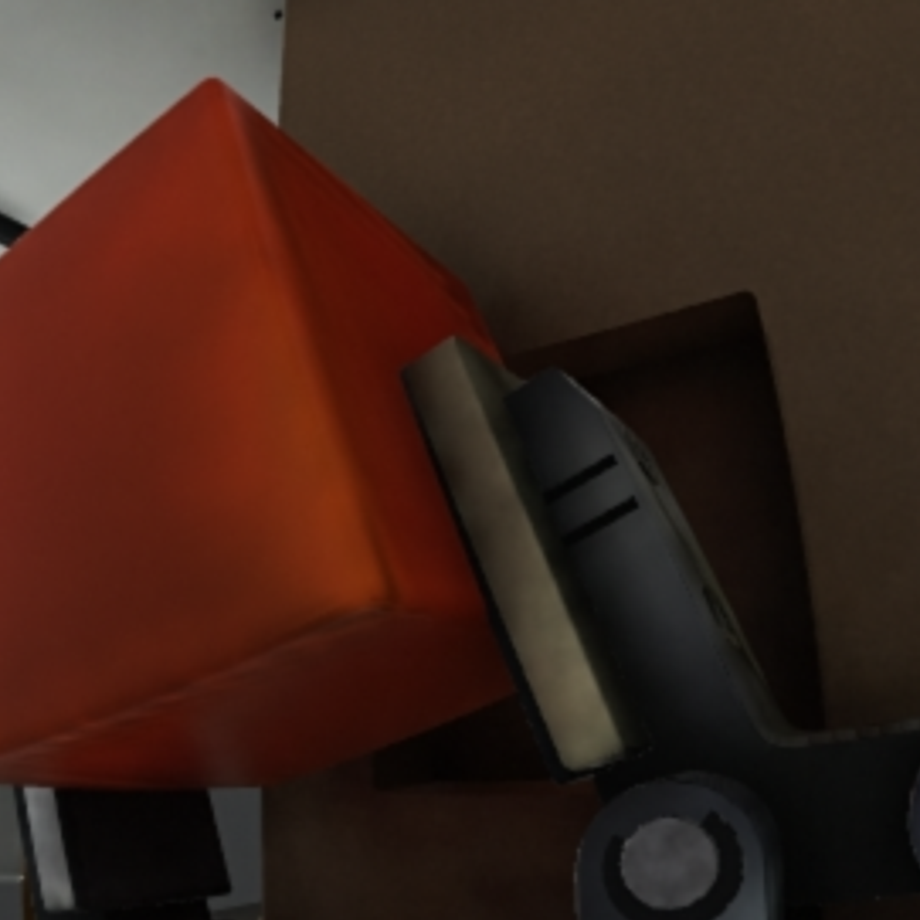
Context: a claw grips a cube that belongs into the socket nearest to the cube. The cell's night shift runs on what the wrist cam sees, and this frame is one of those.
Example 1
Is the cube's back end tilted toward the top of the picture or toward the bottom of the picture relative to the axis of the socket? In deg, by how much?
1° up

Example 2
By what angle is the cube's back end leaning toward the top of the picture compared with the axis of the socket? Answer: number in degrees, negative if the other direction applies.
+1

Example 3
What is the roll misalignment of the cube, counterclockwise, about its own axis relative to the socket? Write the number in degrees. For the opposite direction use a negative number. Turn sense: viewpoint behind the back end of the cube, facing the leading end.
+20

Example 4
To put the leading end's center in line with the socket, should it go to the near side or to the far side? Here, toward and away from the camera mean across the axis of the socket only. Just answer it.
Near side

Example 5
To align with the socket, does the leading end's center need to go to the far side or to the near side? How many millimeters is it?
24 mm to the near side

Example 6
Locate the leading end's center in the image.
[371, 539]

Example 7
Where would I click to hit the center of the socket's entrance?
[566, 561]

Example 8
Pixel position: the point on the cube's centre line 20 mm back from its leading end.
[267, 507]

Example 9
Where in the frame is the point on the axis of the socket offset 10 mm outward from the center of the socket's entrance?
[532, 553]

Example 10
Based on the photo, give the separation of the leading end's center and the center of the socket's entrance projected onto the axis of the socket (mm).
3

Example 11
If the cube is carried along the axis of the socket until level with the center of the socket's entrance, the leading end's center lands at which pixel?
[386, 543]

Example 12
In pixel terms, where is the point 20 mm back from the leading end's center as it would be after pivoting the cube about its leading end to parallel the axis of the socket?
[268, 512]

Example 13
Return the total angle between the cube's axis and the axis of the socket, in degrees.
2
